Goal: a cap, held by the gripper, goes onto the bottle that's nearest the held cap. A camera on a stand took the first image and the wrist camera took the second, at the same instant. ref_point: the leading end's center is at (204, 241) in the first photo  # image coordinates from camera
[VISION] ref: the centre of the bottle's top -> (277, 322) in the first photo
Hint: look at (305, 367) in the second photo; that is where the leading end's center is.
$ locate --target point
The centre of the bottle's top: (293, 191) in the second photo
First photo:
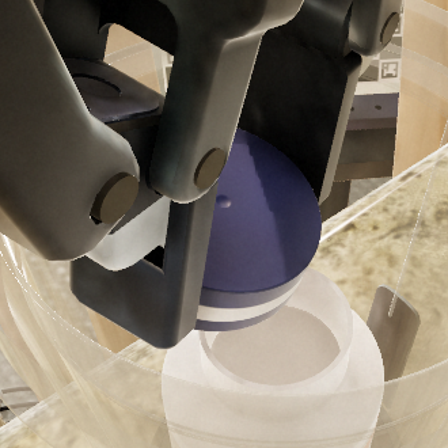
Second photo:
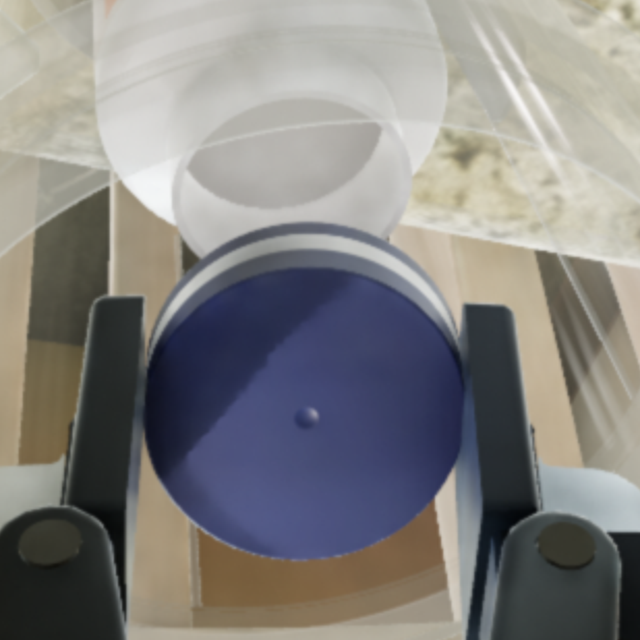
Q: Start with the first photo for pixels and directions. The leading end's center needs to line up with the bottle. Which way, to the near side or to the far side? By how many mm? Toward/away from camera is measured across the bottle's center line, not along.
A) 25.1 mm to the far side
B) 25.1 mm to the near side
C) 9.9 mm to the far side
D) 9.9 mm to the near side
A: D
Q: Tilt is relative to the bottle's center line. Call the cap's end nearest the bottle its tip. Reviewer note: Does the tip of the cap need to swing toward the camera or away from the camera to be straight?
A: The tip needs to swing 5° toward the camera.
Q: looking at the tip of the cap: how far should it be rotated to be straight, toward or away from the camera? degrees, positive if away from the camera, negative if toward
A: -5°
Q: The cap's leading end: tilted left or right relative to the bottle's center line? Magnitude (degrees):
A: left, 18°
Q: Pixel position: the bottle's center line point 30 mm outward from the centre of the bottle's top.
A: (280, 228)
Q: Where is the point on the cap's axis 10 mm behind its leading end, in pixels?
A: (218, 211)
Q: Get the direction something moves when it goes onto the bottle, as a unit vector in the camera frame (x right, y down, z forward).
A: [-0.13, 0.63, 0.77]
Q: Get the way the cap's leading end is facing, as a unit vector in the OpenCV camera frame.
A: [-0.44, 0.55, 0.72]
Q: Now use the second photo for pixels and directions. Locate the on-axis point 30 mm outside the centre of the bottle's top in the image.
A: (325, 349)
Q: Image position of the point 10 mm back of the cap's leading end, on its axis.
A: (306, 404)
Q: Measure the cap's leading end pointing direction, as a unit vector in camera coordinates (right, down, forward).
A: [-0.10, -0.23, 0.97]
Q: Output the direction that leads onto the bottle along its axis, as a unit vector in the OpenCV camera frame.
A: [-0.20, -0.51, 0.84]
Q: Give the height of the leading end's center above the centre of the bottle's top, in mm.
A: 14.9 mm
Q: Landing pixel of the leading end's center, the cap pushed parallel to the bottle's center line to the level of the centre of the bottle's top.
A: (291, 290)
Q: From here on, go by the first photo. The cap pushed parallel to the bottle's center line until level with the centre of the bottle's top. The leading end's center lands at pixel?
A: (208, 285)
